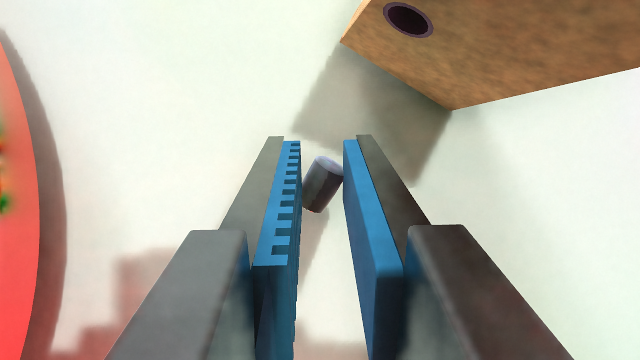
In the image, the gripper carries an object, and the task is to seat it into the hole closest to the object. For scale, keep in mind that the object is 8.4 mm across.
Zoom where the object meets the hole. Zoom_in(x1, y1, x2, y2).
zoom_in(160, 0, 490, 330)
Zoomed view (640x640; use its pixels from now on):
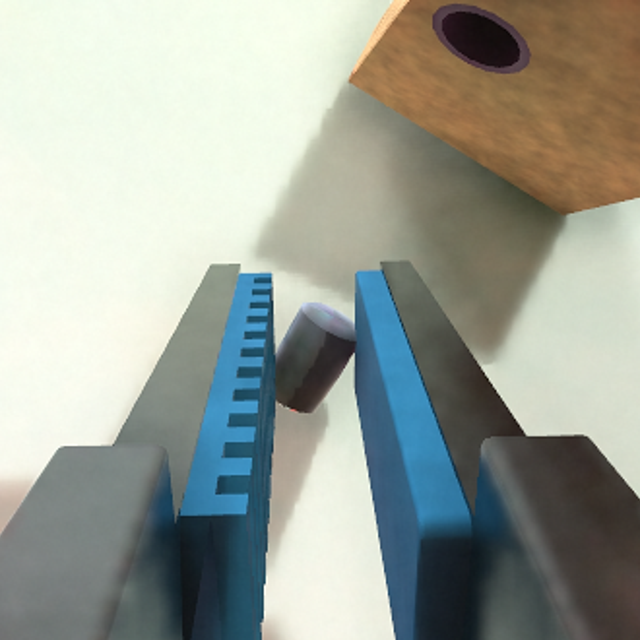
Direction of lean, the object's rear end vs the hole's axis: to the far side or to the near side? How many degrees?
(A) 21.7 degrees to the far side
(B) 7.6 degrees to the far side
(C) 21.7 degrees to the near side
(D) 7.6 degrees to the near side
A
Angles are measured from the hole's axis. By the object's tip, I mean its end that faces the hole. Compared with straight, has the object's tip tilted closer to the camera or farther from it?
Closer to the camera.
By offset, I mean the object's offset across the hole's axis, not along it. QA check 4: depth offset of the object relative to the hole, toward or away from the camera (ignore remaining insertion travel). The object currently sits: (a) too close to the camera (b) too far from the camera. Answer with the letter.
b
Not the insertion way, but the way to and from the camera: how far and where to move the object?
6.2 mm closer to the camera
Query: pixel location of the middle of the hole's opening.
(480, 40)
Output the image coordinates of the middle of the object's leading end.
(334, 317)
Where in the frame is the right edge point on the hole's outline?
(518, 60)
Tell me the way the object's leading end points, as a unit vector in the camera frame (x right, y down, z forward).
[0.46, -0.82, -0.35]
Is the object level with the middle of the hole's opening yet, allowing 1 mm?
No
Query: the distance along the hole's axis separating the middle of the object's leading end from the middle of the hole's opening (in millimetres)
35.4 mm
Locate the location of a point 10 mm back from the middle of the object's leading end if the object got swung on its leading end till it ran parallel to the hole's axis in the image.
(295, 390)
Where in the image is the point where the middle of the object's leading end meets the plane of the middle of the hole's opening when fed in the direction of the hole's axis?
(468, 63)
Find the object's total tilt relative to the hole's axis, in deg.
21.8 degrees
